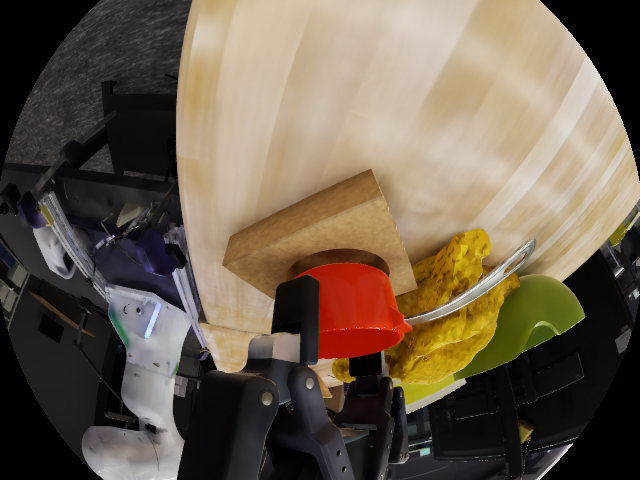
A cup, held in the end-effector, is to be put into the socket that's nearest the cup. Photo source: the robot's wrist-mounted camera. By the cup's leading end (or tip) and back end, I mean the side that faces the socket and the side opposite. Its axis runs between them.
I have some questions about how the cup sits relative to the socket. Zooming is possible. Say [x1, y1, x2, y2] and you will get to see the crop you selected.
[260, 180, 440, 360]
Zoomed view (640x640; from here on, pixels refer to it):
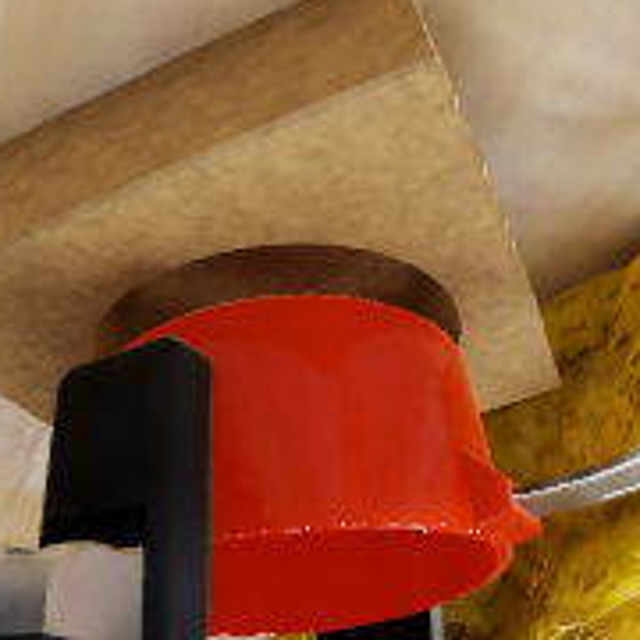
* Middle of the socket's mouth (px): (276, 362)
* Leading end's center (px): (280, 396)
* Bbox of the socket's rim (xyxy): [89, 243, 461, 442]
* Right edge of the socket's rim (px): (459, 341)
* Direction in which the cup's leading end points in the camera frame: [-0.03, -0.75, 0.66]
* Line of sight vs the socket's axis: 59 deg
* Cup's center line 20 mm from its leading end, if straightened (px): (290, 512)
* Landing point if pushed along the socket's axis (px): (277, 363)
